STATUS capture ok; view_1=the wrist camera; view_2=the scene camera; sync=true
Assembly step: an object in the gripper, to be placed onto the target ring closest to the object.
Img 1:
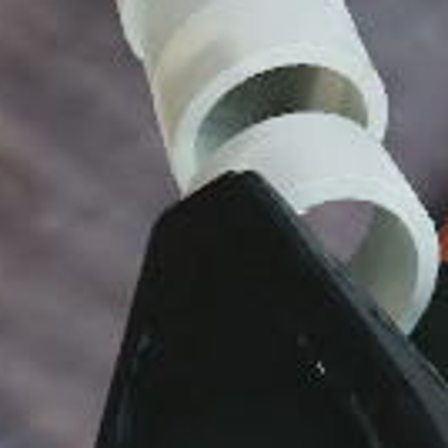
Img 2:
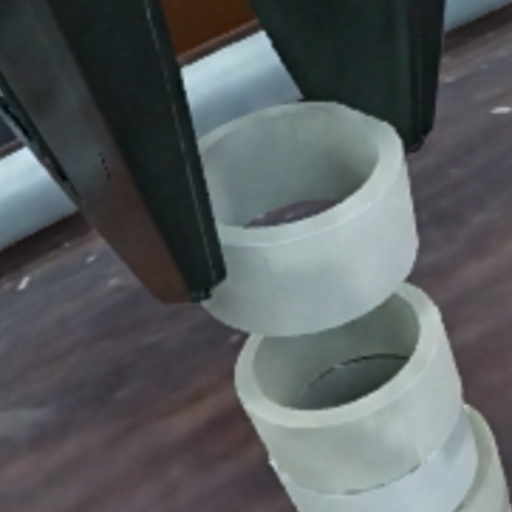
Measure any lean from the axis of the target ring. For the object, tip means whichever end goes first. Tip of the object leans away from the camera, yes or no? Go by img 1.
Yes
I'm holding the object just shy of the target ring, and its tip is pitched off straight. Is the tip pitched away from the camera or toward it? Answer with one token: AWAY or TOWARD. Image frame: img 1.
AWAY
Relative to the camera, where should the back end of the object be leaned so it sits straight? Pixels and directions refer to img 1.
Away from the camera
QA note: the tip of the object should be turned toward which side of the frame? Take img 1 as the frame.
Right
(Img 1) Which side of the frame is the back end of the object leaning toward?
Right
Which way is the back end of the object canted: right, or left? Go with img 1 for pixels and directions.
It's canted right.
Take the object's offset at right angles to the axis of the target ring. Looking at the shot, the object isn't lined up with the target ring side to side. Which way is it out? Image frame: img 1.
Left
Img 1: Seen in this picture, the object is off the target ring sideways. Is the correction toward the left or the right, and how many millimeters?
Toward the right, 2.1 mm
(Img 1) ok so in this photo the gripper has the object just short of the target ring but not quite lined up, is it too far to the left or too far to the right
too far to the left
